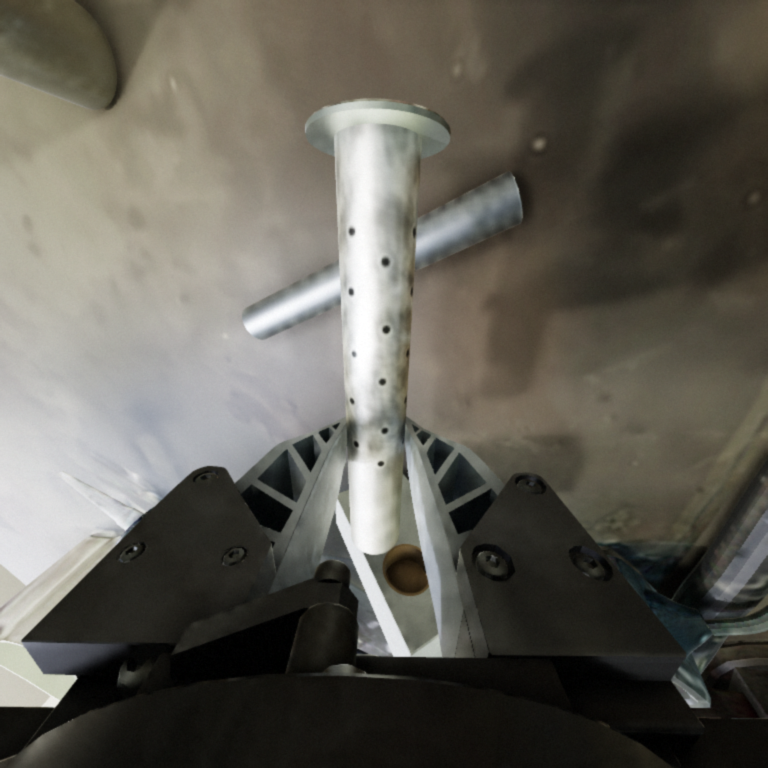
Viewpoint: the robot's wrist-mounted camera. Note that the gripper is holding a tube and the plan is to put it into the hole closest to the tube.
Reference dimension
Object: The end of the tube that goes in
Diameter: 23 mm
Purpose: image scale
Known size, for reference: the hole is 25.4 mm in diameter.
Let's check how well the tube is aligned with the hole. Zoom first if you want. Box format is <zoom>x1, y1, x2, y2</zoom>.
<zoom>240, 350, 520, 630</zoom>
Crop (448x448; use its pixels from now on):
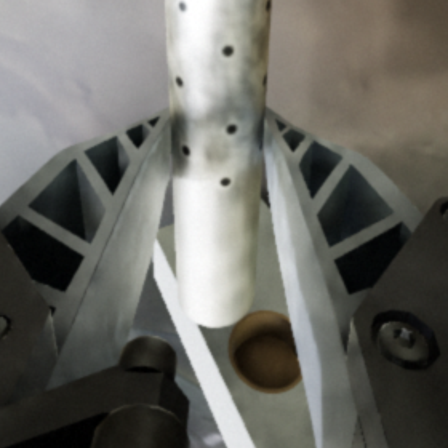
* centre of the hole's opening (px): (268, 348)
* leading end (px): (216, 291)
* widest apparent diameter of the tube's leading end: 77 px
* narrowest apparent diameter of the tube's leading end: 68 px
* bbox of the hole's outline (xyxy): [231, 313, 305, 389]
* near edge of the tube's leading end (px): (210, 328)
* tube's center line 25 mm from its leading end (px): (216, 228)
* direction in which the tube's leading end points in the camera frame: [-0.02, 0.91, 0.41]
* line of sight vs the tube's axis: 38 degrees
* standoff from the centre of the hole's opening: 0.035 m
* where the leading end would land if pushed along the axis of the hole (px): (213, 361)
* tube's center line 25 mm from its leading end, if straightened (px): (218, 230)
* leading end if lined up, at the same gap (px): (277, 279)
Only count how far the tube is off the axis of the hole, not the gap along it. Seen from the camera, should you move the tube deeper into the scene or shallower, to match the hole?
Deeper
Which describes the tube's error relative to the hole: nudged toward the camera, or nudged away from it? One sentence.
It's nudged toward the camera.
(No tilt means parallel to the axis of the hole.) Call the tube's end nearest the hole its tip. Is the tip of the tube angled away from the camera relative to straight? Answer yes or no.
no
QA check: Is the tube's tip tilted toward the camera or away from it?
The tip is tilted 2° toward the camera.
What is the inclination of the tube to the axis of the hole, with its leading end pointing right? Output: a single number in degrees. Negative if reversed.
1
